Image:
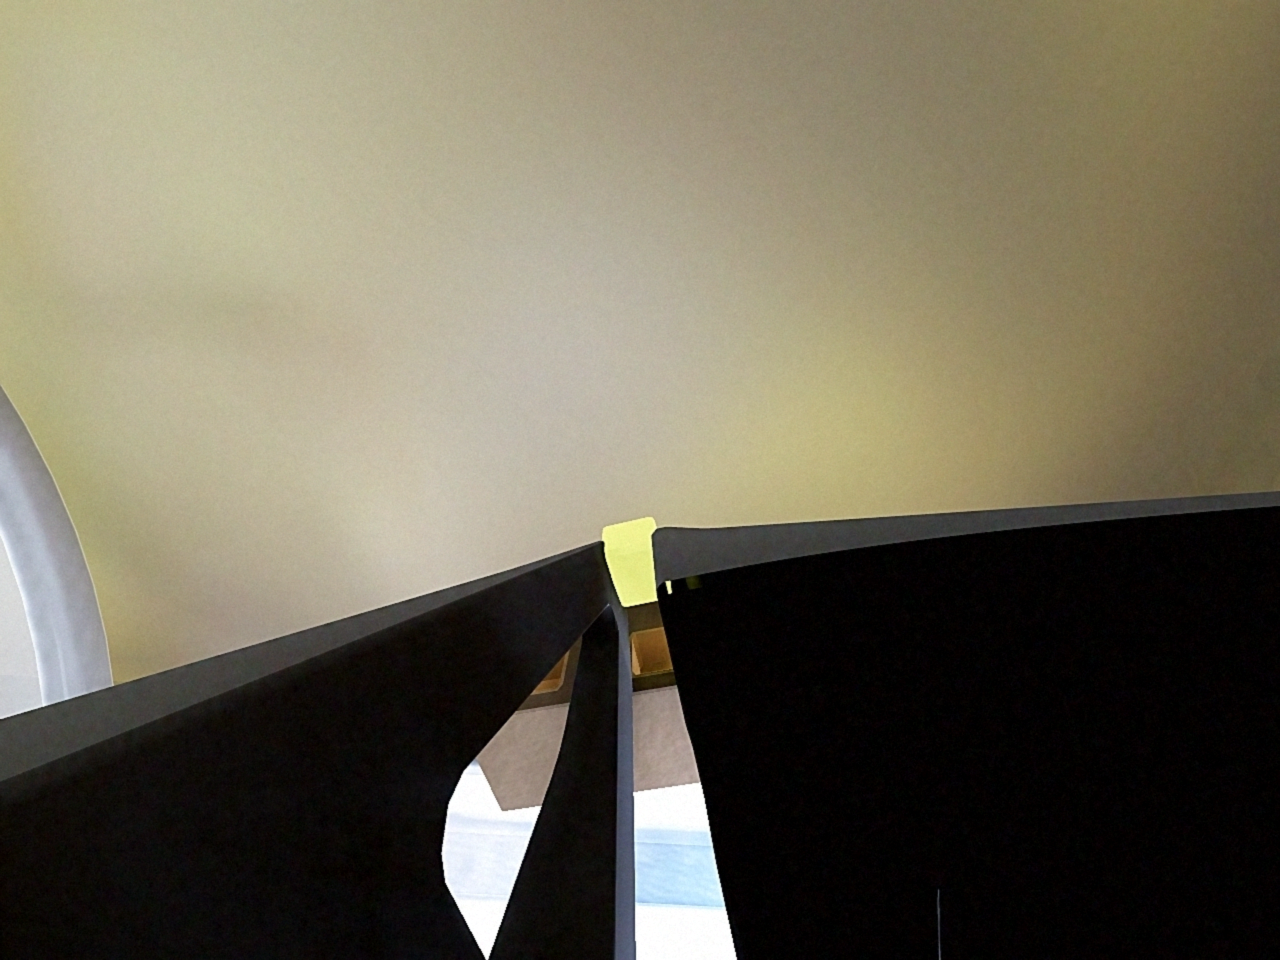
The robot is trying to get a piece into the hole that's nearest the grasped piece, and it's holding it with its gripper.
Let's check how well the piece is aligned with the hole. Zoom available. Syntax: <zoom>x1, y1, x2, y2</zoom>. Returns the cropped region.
<zoom>570, 490, 830, 750</zoom>
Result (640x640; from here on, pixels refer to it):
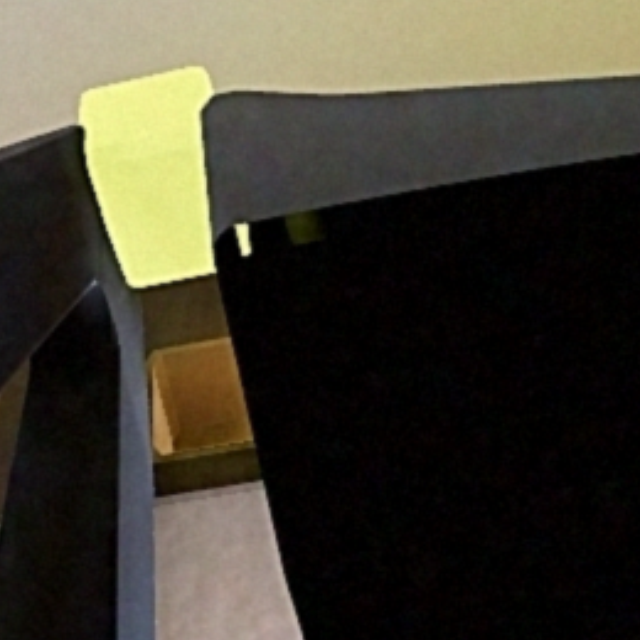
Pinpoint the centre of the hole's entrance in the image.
(225, 391)
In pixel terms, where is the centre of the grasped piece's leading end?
(188, 242)
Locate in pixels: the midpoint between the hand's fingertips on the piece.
(173, 183)
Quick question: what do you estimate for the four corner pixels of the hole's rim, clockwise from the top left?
(152, 355), (290, 332), (307, 431), (152, 456)
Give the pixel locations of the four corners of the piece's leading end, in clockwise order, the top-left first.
(128, 214), (245, 190), (254, 272), (126, 298)
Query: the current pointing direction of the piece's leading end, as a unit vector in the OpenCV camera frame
[0.26, 0.83, 0.50]
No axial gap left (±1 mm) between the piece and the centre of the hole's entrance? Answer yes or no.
no
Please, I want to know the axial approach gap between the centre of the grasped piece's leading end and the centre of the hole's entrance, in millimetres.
11.4
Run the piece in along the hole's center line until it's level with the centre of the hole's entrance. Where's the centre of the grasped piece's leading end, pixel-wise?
(214, 354)
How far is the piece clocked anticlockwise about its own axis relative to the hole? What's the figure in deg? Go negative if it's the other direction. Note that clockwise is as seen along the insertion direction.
-2.1
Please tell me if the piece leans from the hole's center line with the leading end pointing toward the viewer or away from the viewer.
away
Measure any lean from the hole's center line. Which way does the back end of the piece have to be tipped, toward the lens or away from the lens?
Away from the lens
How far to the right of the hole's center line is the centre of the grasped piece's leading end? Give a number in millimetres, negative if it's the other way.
-0.2
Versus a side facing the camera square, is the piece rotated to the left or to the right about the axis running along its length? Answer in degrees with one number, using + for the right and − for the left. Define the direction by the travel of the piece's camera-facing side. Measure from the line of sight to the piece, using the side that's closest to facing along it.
-12.7
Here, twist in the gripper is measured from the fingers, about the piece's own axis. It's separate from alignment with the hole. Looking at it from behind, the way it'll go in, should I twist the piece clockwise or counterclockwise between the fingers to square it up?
counterclockwise
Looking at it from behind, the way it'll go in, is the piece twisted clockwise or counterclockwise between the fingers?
clockwise
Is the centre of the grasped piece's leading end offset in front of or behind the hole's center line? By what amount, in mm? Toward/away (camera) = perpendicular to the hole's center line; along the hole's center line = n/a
4.3 mm behind
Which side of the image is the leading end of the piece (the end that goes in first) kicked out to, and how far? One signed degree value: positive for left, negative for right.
-4.9°
